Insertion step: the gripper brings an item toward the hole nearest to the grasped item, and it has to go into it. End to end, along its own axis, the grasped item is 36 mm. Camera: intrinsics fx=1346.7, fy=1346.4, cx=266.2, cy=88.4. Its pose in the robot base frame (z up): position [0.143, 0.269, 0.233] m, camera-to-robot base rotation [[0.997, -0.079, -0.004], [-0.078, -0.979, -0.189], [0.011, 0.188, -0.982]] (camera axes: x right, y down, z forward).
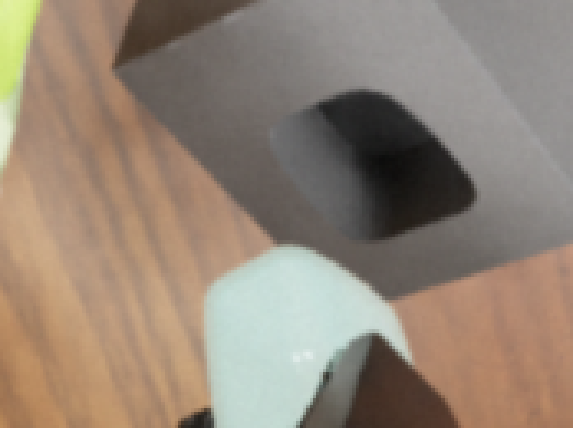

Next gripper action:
Swing the item's back end 16.2° left, pivoting on its leading end. Shift the item 6.3 mm right and 10.5 mm closer to the camera. Then guide it straight in.
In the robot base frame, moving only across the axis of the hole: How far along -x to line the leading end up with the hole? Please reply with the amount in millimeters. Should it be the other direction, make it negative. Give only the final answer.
-7.5
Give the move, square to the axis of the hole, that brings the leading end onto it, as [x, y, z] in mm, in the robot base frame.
[7.5, 7.4, 6.3]
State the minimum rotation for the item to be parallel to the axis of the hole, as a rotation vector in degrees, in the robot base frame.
[-4, -13, -9]
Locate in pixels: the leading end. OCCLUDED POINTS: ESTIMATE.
[295, 291]
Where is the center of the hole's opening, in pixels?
[369, 168]
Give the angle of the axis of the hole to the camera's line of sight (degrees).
46.1°
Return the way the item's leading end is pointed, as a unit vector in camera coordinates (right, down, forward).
[-0.12, -0.71, 0.69]
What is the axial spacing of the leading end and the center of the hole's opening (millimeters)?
12.0 mm
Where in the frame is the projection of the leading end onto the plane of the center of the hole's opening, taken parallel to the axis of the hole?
[309, 217]
